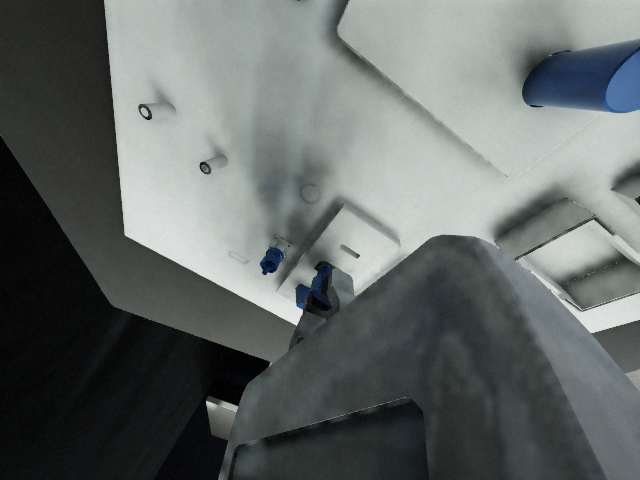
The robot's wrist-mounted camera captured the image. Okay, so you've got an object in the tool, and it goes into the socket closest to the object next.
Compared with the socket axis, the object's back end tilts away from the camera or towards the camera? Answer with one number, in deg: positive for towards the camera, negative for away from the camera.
1
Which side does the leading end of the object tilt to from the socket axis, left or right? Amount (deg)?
4° left
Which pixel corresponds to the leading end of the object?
(328, 272)
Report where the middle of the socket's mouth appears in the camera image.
(329, 270)
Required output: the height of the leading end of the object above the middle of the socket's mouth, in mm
2.2
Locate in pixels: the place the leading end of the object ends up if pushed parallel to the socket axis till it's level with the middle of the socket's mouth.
(329, 270)
